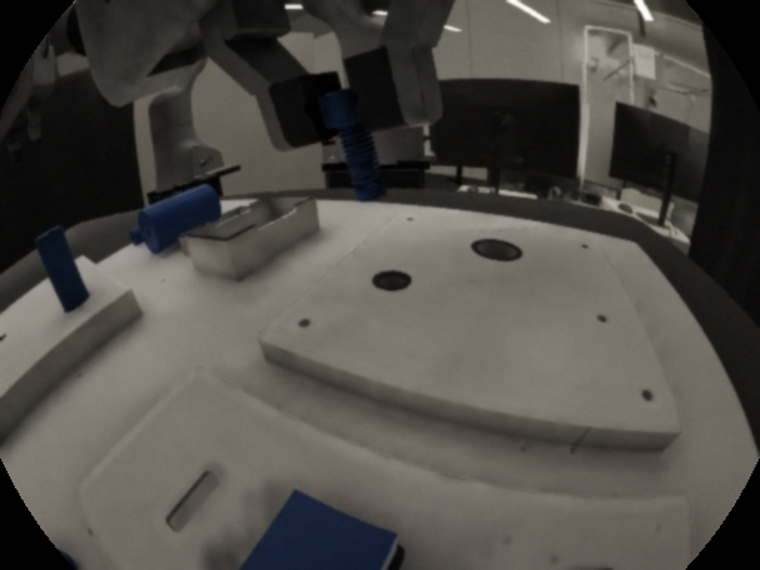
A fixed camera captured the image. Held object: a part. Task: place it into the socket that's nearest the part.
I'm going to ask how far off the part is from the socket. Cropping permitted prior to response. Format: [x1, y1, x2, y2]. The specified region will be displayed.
[170, 0, 490, 320]
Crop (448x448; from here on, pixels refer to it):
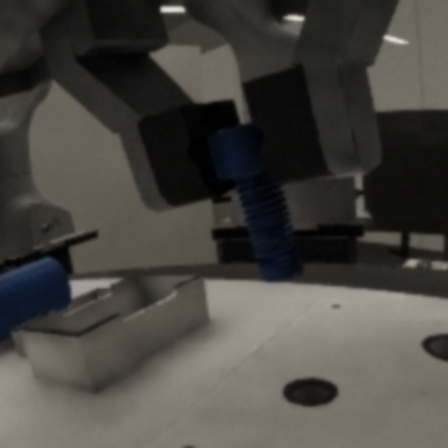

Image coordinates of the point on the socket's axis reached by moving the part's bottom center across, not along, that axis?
(306, 267)

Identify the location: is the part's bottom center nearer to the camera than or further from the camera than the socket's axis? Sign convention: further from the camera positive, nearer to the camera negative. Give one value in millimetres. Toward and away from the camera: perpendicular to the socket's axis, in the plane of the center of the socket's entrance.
-6.0

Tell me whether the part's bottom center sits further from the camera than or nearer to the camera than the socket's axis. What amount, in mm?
nearer, 6.0 mm

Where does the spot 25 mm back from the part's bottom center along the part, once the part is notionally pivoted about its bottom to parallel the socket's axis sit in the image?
(275, 142)

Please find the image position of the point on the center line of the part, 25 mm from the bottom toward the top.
(249, 146)

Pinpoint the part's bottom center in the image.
(283, 275)

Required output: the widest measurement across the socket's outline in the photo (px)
38 px

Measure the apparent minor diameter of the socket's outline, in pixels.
19 px

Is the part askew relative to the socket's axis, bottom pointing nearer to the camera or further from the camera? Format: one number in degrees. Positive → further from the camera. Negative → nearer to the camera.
5

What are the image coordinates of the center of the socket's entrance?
(310, 391)

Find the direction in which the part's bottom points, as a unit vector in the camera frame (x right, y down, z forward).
[0.22, 0.78, 0.58]

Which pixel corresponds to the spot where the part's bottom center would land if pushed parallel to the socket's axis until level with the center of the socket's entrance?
(290, 406)

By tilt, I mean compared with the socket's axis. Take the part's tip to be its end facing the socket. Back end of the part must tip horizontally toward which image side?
Right

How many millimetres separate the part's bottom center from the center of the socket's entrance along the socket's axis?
28.8 mm

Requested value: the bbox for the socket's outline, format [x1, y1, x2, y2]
[291, 382, 329, 401]
